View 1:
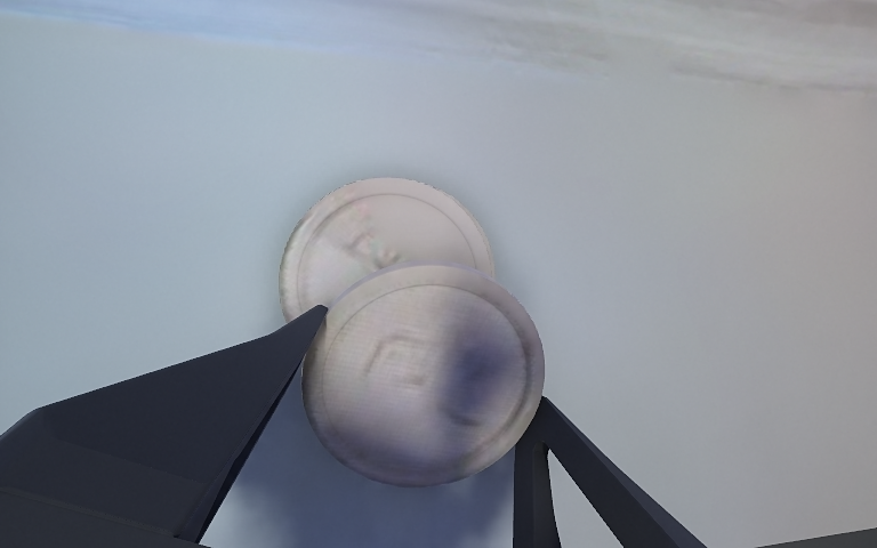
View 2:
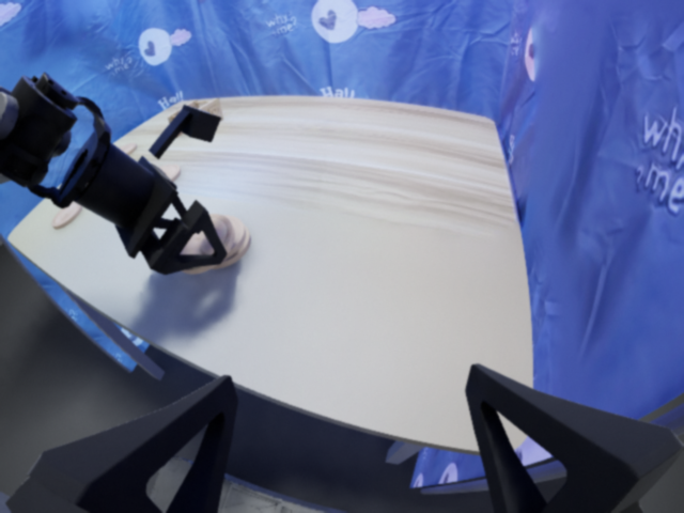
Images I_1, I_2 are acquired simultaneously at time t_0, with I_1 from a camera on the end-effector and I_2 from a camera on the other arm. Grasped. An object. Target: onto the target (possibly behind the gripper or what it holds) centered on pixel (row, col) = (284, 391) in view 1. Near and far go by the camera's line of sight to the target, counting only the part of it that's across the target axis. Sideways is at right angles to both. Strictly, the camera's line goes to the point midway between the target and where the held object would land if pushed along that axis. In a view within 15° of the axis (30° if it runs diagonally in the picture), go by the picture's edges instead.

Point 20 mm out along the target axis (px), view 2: (208, 222)
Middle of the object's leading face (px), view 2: (203, 244)
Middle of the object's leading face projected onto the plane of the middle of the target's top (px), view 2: (207, 253)
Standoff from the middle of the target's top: 13.8 mm
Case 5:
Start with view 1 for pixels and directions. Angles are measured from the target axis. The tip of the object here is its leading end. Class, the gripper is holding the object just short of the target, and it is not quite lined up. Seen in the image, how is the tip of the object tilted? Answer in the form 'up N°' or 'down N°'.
up 9°
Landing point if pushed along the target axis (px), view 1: (420, 360)
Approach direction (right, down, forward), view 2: [0.03, 0.69, 0.72]
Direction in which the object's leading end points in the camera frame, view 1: [-0.13, -0.23, 0.97]
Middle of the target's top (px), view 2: (213, 235)
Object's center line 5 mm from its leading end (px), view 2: (201, 242)
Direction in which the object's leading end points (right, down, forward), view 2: [0.13, 0.58, 0.80]
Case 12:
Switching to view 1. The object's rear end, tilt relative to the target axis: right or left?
Left
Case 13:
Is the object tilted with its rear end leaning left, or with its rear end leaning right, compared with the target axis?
Left
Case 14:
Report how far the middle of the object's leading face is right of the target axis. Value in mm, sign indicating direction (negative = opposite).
10.4
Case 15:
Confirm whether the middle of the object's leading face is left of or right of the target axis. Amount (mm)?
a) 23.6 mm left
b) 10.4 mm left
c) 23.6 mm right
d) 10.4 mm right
d
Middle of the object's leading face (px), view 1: (425, 372)
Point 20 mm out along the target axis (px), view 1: (396, 290)
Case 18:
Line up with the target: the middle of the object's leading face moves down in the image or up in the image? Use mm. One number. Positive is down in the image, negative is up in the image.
-29.2
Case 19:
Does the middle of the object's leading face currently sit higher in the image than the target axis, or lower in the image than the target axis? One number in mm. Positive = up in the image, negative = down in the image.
-29.2
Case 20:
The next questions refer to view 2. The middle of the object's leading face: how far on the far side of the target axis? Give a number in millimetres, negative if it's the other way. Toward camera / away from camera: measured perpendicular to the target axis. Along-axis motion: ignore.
-26.8
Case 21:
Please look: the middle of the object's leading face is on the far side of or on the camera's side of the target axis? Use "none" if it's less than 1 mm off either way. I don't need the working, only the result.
Camera's side
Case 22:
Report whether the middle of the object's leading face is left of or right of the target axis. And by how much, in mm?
15.4 mm left
